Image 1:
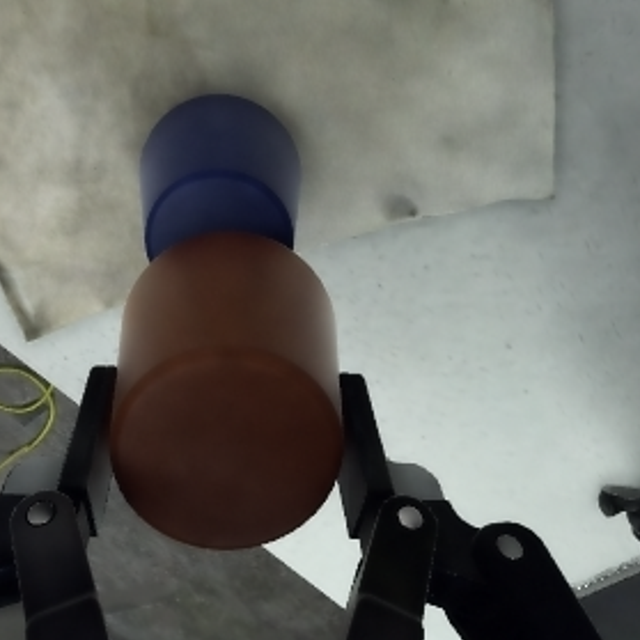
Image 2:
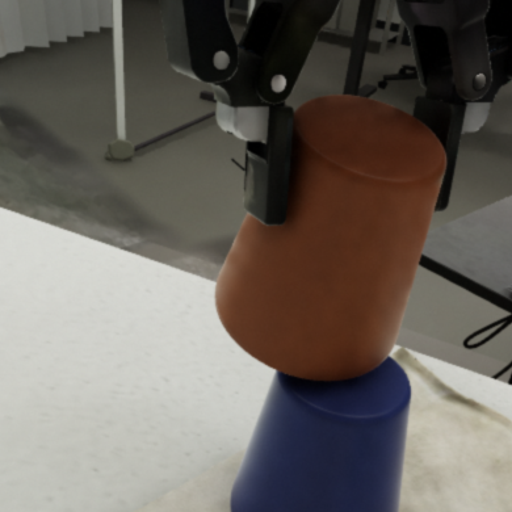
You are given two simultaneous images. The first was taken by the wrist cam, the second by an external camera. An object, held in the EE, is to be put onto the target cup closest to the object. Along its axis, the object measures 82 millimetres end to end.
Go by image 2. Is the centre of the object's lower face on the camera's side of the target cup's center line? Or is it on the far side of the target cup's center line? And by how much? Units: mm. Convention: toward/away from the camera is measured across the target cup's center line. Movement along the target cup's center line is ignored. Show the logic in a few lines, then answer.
Image 2: leading end at (306, 308), target cup at (345, 374)
Image 1: leading end at (229, 336), target cup at (219, 245)
Let g be the gap along the axis, d the offset away from image 2's camera, and s the offset to the right in image 2
s ≈ -20.8 mm
In image 2 it looks 22.7 mm out along the axis: 0.8 g + 0.6 d + 0.03 s = 22.7
In image 1 it looks 4.2 mm across the axis (right is positive): -0.56 d - 0.83 s = 4.2
Solving: g = 11.7 mm, d = 23.3 mm
Answer: far side, 23.3 mm

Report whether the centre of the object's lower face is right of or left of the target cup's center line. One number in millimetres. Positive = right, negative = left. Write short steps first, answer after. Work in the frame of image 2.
Leading end at (306, 308), target cup at (345, 374)
Gap along the axis ≈ 11.7 mm
Pushed straight on, it lands at (302, 331)
Its miss has a component of 50.8 px left
Scale that way ≈ 2.44 px/mm
Offset = 50.8 / 2.44 = 20.8 mm
Answer: -20.8

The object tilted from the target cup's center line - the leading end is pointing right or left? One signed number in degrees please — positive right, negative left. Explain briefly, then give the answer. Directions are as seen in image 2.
Leading end at (306, 308)
50 mm back along its center line: (342, 212)
If it were straight, that would be at (326, 197)
The difference has a component of 18.7 px right
At about 2.73 px/mm, that's 18.7 / 2.73 = 6.8 mm
Its back end leans asin(6.8 / 50) = 8° that way, so its leading end points left
Answer: -8

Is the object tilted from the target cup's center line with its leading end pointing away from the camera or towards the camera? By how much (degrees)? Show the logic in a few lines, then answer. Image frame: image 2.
If it were straight, the object would be seen about 57° from end-on
It's seen about 48° from end-on
Its back end leans 57 - 48 = 9° towards the camera, so its leading end points away from the camera
Answer: away, 9°

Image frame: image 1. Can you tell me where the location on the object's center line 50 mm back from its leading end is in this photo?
(228, 396)

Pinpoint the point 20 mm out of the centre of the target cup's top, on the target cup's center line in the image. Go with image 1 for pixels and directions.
(219, 269)

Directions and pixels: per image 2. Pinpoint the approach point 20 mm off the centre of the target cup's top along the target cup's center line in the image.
(354, 333)

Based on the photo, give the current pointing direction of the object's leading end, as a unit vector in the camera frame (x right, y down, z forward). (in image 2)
[-0.19, 0.65, 0.74]

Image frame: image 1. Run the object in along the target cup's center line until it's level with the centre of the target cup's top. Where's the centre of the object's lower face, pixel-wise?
(229, 320)
